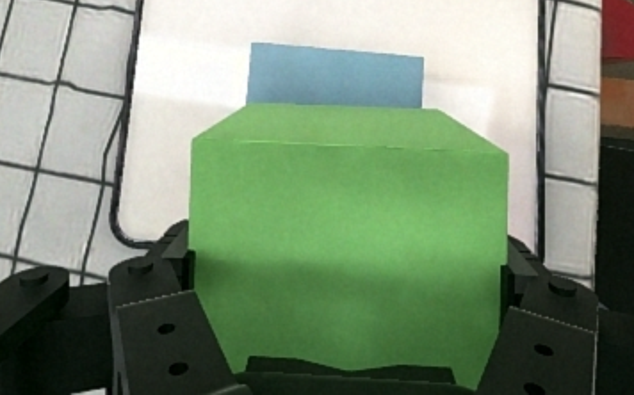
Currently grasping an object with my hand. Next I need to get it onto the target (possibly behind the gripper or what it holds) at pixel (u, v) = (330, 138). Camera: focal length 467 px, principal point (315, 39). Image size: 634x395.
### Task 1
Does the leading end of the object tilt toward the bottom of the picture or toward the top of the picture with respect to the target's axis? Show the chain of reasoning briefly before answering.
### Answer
Leading end at (341, 199)
50 mm back along its center line: (342, 260)
If it were straight, that would be at (343, 239)
The difference has a component of 20.7 px toward the bottom of the picture
At about 3.92 px/mm, that's 20.7 / 3.92 = 5.3 mm
Its rear end leans asin(5.3 / 50) = 6° that way, so its leading end points toward the top of the picture
So: up
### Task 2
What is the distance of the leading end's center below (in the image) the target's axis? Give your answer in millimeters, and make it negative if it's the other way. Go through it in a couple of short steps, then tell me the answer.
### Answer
Leading end at (341, 199), target at (330, 138)
Gap along the axis ≈ 5.3 mm
Pushed straight on, it lands at (340, 196)
Its miss has a component of 58.0 px toward the bottom of the picture
Scale that way ≈ 2.64 px/mm
Offset = 58.0 / 2.64 = 22.0 mm
So: 22.0
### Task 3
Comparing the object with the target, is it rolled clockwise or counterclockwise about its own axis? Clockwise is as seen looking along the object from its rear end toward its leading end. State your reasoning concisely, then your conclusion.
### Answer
Across its leading end, its midline runs from (246, 195) to (437, 203)
Matched to the target, that would run from (246, 189) to (437, 208)
So it's rolled about 3° counterclockwise
So: counterclockwise
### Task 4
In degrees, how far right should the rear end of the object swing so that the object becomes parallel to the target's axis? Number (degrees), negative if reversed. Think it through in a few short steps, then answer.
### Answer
Leading end at (341, 199)
50 mm back along its center line: (342, 260)
If it were straight, that would be at (343, 239)
The difference has a component of 1.5 px left
At about 3.75 px/mm, that's 1.5 / 3.75 = 0.4 mm
Its rear end leans asin(0.4 / 50) = 0° that way
So: 0
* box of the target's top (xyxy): [231, 40, 427, 242]
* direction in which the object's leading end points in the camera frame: [0.05, 0.02, 1.00]
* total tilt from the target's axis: 6°
